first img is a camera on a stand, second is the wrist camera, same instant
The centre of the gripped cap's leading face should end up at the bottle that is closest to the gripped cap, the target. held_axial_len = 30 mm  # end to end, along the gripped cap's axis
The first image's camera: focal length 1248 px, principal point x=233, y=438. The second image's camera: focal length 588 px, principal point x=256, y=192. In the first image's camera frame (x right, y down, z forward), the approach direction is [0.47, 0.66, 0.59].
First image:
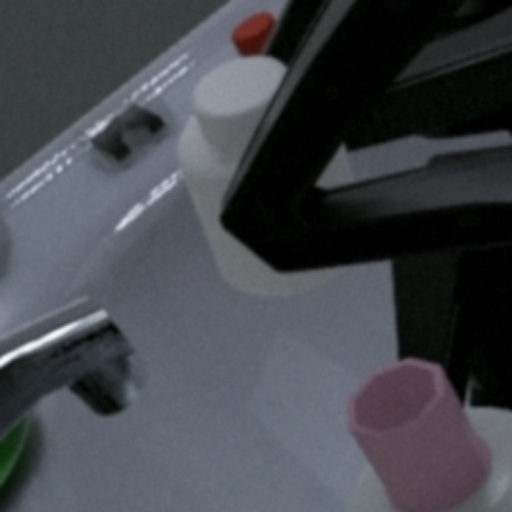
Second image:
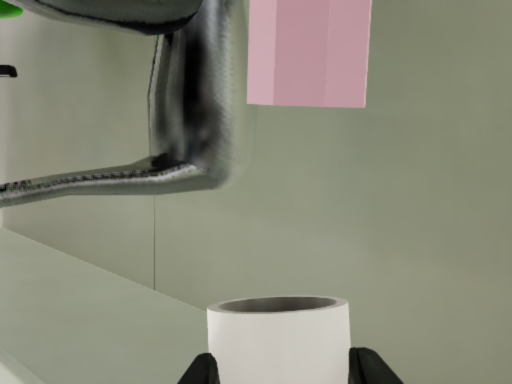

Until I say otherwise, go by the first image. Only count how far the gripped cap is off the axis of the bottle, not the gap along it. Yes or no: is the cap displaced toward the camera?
No
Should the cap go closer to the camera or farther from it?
Closer
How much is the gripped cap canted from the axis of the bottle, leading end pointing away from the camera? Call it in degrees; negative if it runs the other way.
10
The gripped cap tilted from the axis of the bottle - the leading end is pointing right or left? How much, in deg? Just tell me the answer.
left, 9 deg
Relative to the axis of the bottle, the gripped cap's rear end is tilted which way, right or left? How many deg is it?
right, 9 deg
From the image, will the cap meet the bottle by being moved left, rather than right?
No
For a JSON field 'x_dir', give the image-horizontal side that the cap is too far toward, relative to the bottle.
left
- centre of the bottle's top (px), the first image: x=394, y=397
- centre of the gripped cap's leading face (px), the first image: x=290, y=242
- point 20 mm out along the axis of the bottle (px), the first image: x=345, y=311
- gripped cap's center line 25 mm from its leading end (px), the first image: x=247, y=111
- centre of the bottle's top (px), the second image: x=307, y=105
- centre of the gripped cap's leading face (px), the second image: x=277, y=303
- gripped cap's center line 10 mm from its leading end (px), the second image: x=280, y=364
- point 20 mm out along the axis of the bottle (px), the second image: x=302, y=233
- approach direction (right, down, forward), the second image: [0.03, -0.99, -0.16]
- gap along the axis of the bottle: 33.1 mm
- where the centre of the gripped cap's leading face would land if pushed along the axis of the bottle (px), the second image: x=284, y=104
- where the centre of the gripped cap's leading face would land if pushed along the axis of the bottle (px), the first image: x=375, y=387
